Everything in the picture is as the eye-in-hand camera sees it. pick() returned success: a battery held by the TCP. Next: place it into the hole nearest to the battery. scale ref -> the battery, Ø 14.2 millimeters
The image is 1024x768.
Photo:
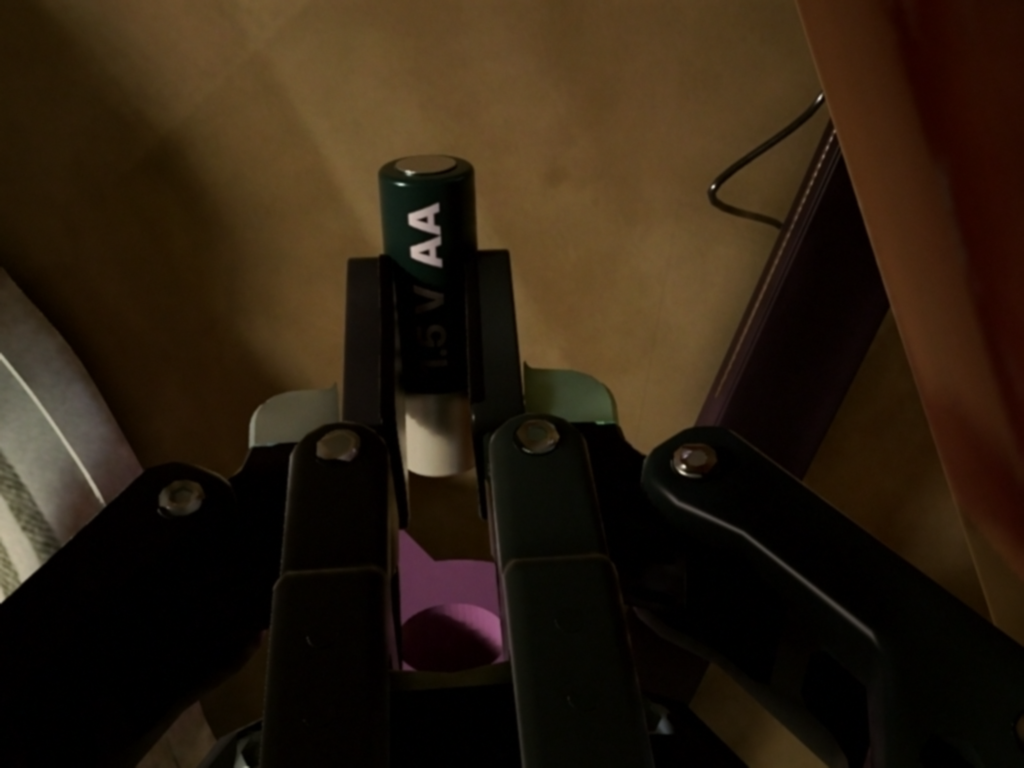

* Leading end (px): (443, 463)
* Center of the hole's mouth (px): (451, 638)
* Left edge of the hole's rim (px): (395, 642)
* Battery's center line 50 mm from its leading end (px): (425, 166)
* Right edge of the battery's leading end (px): (484, 460)
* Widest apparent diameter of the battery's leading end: 82 px
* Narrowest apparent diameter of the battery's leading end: 41 px
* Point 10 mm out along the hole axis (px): (448, 593)
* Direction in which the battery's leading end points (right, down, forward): [0.02, 0.89, 0.45]
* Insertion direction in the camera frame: [0.02, 0.88, 0.47]
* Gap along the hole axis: 35 mm
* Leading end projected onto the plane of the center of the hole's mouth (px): (452, 630)
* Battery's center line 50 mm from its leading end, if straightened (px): (426, 169)
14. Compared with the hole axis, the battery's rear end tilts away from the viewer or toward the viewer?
Away
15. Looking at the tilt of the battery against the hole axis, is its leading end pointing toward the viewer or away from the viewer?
Toward
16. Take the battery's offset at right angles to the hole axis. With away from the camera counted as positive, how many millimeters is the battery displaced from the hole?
2 mm
